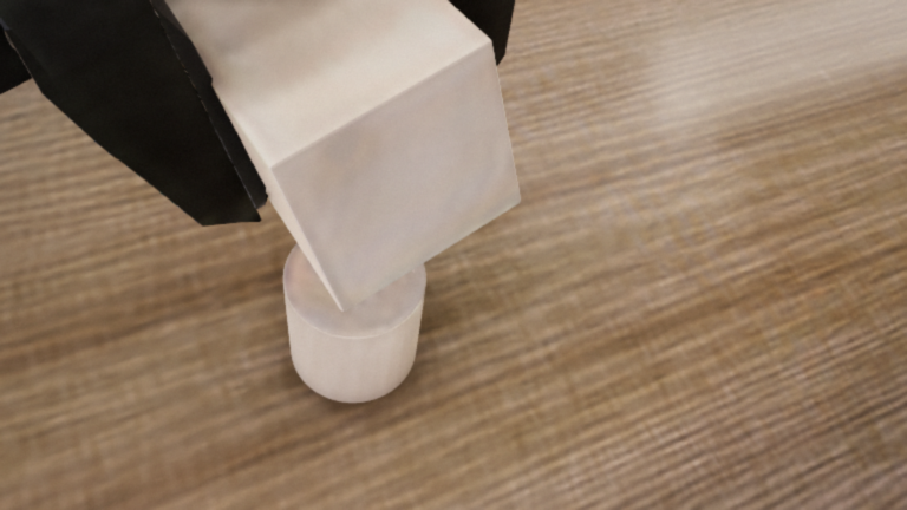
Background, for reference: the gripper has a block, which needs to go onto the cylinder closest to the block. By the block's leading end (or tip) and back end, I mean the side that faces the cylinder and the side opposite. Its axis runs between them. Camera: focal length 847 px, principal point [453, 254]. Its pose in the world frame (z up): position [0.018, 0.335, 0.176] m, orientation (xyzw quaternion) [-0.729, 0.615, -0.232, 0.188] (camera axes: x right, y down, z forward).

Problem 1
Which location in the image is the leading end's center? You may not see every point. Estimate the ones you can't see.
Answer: [340, 136]

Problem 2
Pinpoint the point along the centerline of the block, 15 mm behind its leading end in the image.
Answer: [311, 63]

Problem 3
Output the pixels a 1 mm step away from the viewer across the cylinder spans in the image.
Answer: 4.2

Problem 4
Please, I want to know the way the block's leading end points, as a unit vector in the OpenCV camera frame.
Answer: [0.17, 0.59, 0.79]

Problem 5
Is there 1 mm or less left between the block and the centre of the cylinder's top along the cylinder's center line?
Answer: No

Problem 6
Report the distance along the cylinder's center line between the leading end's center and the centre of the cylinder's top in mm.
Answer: 42.8 mm

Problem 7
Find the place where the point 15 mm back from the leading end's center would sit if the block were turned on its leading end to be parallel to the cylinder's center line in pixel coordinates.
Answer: [339, 66]

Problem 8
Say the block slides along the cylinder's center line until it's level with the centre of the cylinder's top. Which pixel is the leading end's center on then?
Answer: [340, 280]

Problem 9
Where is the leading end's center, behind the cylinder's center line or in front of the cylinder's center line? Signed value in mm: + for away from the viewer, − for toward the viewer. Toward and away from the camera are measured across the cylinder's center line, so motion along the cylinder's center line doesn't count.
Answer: -1.3

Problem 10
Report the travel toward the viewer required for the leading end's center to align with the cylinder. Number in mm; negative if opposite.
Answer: -1.3

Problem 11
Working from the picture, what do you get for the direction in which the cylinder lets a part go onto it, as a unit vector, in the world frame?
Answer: [0.00, 0.00, -1.00]

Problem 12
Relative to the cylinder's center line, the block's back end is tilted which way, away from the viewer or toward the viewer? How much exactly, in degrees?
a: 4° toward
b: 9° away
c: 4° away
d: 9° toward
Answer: c

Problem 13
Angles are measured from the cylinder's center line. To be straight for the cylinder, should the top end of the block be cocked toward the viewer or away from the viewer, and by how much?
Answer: Toward the viewer, 4°

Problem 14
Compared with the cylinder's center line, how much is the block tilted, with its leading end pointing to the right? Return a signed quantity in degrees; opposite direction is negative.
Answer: 16

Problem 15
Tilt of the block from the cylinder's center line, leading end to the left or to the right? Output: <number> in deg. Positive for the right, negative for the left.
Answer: 16

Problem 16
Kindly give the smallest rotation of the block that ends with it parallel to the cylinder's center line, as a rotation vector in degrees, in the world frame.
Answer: [16, 0, 0]

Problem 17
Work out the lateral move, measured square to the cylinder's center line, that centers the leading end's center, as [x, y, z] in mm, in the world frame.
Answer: [1.9, -2.6, 0.0]
